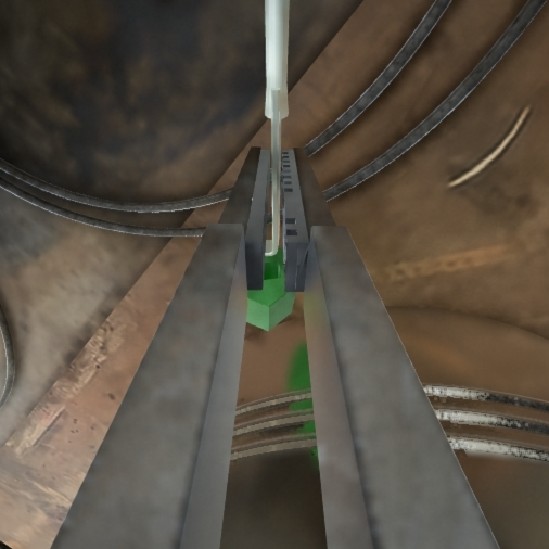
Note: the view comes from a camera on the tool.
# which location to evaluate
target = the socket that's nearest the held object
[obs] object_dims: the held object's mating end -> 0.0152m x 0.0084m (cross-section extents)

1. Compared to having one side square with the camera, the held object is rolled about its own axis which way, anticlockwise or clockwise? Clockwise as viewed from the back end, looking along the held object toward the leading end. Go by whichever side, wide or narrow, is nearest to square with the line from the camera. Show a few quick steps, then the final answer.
Across its leading end, its midline runs from (248, 247) to (275, 250)
Square to the camera, that would run from (248, 249) to (275, 248)
So it's rolled about 10° clockwise
Final answer: Clockwise
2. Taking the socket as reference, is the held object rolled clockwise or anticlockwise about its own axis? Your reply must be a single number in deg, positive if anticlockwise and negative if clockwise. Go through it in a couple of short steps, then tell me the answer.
Across its leading end, its midline runs from (248, 247) to (275, 250)
Matched to the socket, that would run from (248, 250) to (275, 247)
So it's rolled about 15° clockwise
Final answer: -15
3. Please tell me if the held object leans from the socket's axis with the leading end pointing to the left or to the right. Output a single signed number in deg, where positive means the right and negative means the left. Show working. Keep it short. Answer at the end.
Leading end at (261, 248)
50 mm back along its center line: (256, 153)
If it were straight, that would be at (259, 167)
The difference has a component of 2.8 px to the left
At about 3.2 px/mm, that's 2.8 / 3.2 = 0.9 mm
Its back end leans asin(0.9 / 50) = 1° that way, so its leading end points to the right
Final answer: 1
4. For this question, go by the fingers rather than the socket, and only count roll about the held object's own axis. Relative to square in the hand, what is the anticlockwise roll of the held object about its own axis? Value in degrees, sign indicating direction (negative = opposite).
-5
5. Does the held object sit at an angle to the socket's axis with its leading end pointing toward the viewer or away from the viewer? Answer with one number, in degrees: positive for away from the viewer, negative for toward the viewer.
-8
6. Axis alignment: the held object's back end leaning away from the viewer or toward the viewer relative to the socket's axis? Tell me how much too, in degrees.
8° away
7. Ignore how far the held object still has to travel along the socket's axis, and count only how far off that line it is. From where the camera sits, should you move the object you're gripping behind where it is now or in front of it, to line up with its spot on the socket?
In front
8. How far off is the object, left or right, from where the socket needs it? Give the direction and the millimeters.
0.9 mm left
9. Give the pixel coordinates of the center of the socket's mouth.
(264, 271)
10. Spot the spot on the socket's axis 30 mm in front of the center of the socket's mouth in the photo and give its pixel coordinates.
(263, 240)
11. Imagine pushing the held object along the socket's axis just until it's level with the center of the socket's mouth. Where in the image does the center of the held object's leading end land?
(262, 265)
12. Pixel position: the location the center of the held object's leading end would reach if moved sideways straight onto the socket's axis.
(264, 254)
